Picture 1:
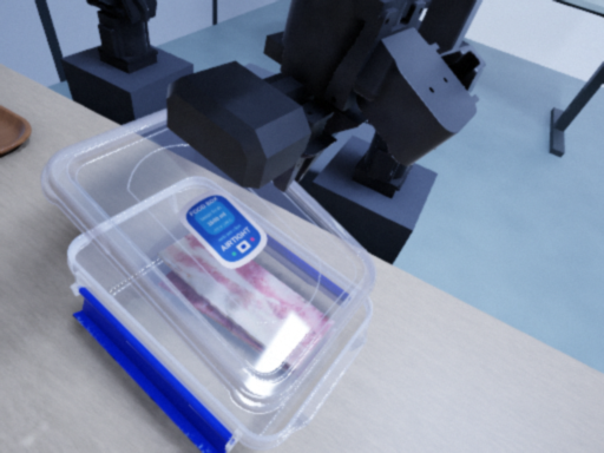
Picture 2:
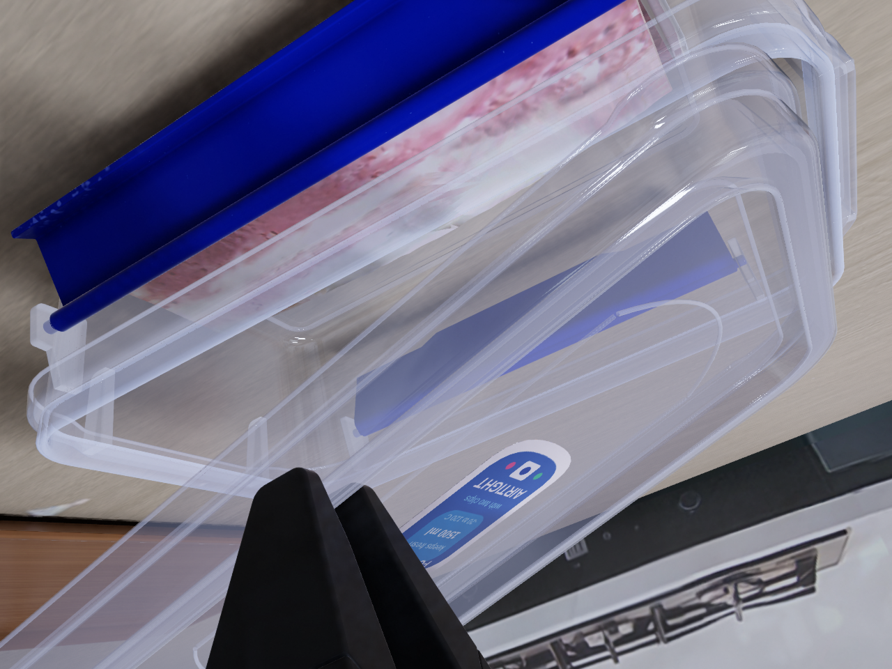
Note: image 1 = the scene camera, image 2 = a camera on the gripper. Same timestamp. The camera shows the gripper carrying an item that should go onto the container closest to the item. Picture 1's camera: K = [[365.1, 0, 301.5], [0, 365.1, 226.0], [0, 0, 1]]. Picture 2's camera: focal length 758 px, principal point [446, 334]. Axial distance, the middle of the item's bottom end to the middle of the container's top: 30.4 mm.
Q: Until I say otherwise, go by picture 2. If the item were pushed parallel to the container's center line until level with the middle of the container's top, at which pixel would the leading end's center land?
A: [416, 368]

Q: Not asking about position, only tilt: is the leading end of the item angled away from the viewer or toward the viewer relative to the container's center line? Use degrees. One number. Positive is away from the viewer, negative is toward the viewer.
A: 6

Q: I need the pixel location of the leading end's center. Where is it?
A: [444, 475]

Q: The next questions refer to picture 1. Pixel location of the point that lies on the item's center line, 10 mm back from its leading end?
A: [229, 226]

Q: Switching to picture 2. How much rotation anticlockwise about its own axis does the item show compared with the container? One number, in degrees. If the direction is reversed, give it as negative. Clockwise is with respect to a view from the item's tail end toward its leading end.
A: 0

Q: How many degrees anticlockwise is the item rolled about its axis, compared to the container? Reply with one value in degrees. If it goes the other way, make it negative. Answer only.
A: 0

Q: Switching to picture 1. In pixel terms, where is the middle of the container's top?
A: [224, 275]

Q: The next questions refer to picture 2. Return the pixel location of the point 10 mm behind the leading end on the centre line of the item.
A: [463, 508]

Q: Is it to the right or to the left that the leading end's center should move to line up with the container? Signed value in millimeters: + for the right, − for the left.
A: 14.0

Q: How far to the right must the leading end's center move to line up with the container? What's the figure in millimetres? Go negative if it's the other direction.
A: 14.0

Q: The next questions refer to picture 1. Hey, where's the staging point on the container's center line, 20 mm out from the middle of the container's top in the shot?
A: [225, 259]

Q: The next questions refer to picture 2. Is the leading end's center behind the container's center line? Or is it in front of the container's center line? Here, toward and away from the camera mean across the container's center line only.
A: in front

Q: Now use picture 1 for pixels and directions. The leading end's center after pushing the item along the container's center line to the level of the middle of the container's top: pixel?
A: [224, 259]

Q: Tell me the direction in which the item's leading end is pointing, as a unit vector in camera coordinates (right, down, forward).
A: [-0.38, 0.49, 0.78]

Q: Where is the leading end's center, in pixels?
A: [226, 233]

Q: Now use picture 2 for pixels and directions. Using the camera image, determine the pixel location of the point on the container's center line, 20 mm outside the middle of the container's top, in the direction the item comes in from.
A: [488, 430]

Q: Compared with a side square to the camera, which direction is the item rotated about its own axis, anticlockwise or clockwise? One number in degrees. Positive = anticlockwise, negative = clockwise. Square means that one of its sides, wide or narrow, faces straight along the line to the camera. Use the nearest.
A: 19

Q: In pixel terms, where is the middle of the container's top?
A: [468, 364]

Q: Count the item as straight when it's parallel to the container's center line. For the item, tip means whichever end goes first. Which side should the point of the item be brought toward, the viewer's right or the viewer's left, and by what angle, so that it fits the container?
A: The viewer's right, 15°

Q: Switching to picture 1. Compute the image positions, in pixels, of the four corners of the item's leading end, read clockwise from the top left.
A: [23, 174], [202, 102], [381, 278], [261, 434]
